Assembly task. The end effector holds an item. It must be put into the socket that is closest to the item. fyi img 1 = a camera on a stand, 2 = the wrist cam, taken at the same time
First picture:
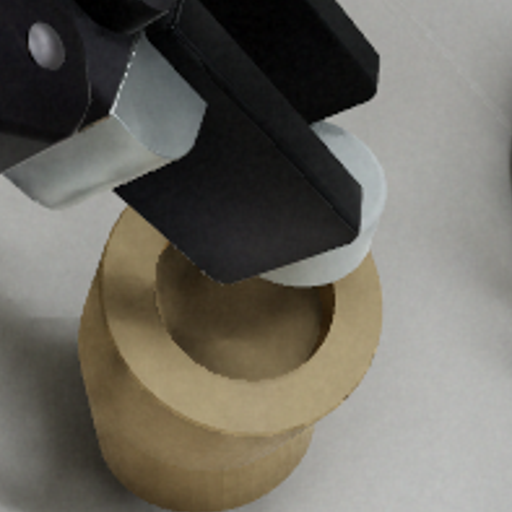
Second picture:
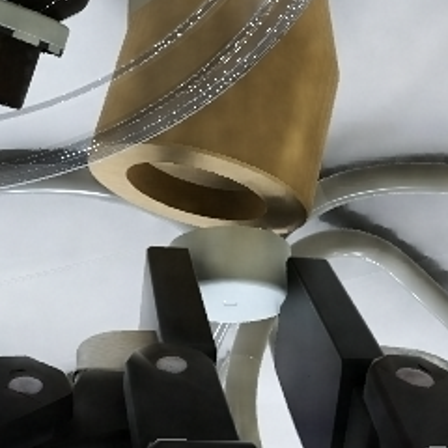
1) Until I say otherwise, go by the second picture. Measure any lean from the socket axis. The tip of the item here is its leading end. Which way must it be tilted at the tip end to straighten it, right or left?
right

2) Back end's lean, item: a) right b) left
a

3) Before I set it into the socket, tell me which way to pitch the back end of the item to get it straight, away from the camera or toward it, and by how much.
Away from the camera by 8°

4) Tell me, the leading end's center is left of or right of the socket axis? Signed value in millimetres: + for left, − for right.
-8.3

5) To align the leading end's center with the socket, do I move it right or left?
Left

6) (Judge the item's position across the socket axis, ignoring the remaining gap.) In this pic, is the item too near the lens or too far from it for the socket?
Too far

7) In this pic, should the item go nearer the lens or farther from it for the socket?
Nearer
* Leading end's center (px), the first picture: (293, 221)
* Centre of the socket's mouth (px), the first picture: (246, 290)
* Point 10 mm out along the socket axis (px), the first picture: (265, 265)
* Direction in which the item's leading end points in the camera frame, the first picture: [-0.23, 0.53, 0.82]
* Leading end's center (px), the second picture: (228, 249)
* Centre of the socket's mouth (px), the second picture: (195, 192)
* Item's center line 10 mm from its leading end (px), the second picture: (230, 303)
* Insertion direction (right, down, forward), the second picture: [0.27, -0.88, 0.39]
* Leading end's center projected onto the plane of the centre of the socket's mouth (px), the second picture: (238, 210)
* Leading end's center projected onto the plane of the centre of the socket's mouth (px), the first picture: (278, 241)
